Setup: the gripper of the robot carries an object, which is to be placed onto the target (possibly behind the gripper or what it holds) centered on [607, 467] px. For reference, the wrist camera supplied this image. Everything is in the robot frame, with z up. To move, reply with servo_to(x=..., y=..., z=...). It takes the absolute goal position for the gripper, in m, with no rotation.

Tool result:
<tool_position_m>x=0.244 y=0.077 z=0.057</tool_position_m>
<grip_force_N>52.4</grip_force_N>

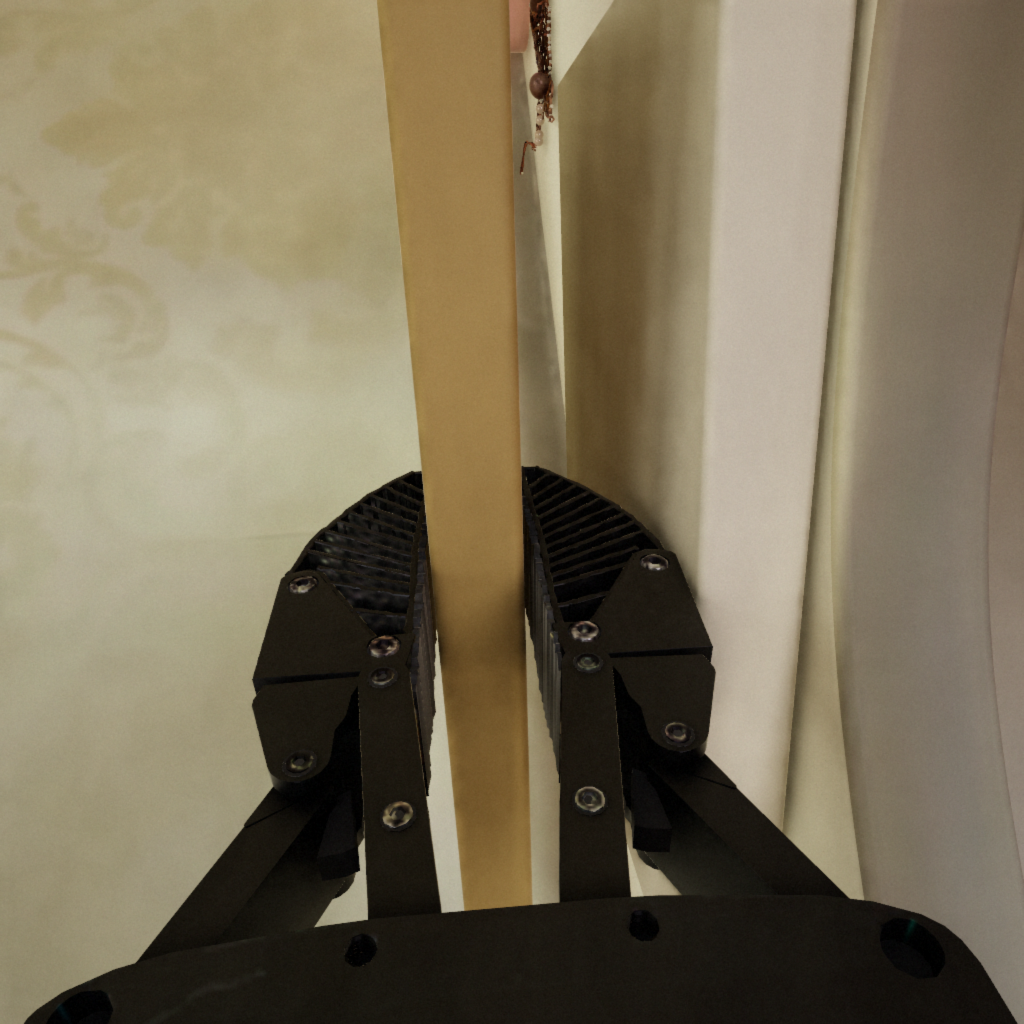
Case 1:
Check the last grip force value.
52.4 N
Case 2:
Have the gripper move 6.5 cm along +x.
servo_to(x=0.309, y=0.077, z=0.057)
